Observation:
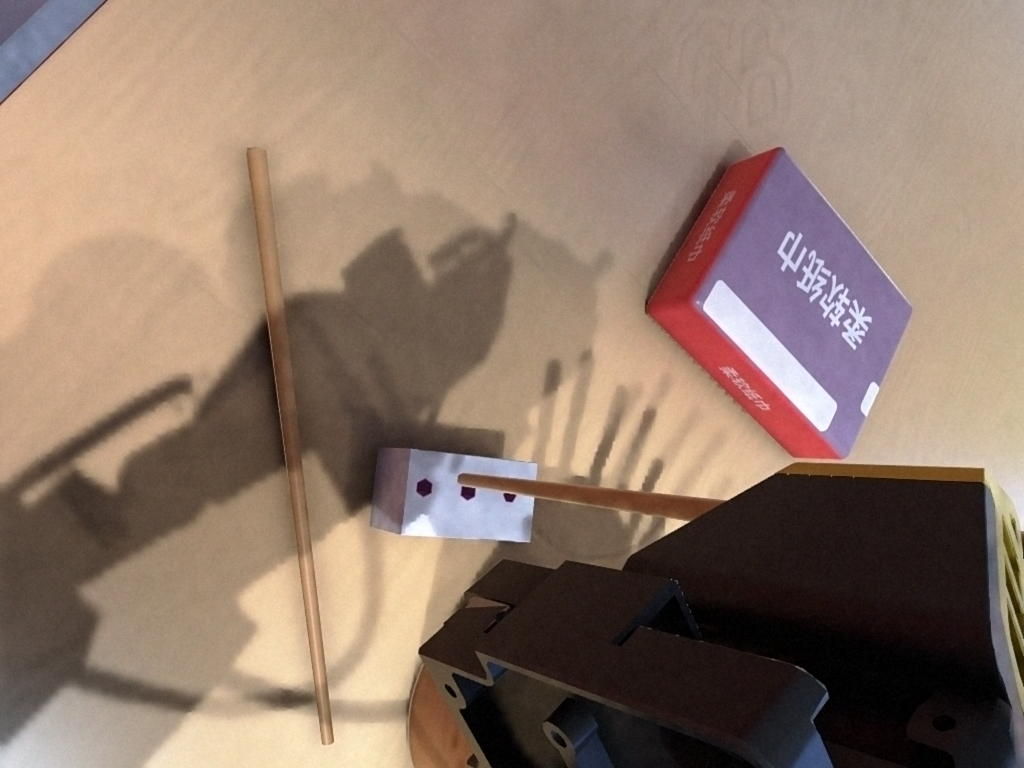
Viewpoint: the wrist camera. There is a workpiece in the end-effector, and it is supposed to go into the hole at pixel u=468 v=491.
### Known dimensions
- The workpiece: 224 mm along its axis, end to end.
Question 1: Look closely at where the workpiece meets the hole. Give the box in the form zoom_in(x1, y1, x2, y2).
zoom_in(420, 420, 520, 520)
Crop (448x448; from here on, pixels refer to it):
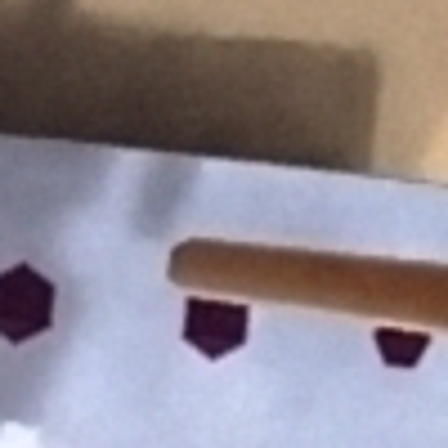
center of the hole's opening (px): (216, 320)
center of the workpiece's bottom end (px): (190, 265)
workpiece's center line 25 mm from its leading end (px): (360, 288)
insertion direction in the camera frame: [-0.50, 0.05, 0.86]
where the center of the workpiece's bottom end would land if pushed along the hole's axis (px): (138, 260)
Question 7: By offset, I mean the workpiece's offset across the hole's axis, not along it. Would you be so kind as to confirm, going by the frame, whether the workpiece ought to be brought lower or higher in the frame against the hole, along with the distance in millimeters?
Lower, 4.2 mm
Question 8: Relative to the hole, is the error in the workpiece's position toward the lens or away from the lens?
Toward the lens
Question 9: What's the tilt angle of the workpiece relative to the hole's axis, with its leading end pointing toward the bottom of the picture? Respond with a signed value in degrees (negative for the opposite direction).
-1
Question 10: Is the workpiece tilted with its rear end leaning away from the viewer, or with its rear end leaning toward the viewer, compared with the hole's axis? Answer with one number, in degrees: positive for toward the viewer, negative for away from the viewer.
-4
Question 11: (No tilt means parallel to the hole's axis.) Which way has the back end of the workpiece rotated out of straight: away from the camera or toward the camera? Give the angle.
Away from the camera, 4°
